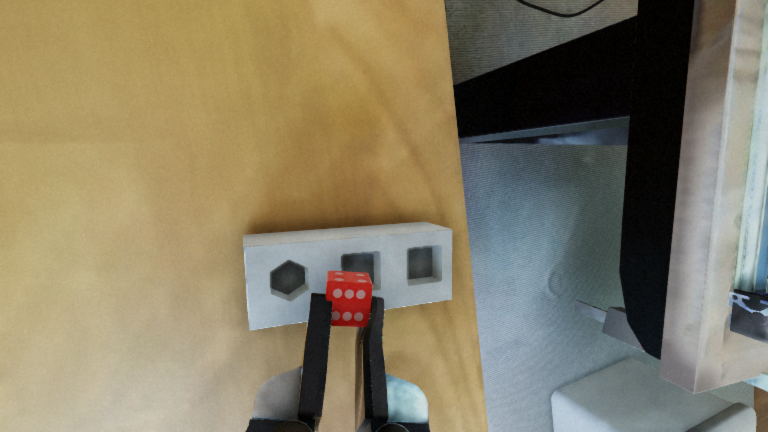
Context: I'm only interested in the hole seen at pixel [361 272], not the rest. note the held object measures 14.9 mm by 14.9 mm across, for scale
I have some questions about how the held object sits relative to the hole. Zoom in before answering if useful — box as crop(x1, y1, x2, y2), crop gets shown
crop(210, 180, 380, 350)
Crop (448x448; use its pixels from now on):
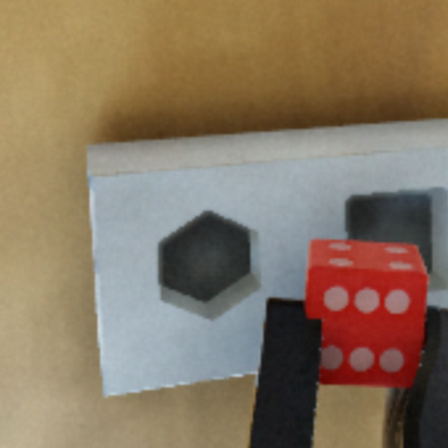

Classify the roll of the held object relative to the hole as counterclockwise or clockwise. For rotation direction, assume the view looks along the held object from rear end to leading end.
Clockwise

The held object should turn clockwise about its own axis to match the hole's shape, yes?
No

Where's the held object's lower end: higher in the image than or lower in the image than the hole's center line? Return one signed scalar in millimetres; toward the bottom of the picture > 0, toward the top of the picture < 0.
+2

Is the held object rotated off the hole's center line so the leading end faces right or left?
Right

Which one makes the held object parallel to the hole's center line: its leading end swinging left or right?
Left

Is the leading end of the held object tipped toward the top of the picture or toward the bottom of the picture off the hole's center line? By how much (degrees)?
0°

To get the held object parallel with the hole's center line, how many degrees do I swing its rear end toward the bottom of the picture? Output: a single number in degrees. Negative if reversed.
0

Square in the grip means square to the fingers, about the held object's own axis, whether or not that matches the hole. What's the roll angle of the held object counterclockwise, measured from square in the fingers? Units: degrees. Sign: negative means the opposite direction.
+1
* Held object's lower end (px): (359, 293)
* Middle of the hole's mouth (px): (399, 243)
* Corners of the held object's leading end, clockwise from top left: (309, 236), (418, 243), (408, 347), (300, 342)
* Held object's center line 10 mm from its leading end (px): (362, 317)
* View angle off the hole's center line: 23°
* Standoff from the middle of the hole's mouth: 16 mm
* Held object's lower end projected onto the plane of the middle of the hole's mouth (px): (331, 262)
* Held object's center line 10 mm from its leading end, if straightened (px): (380, 315)
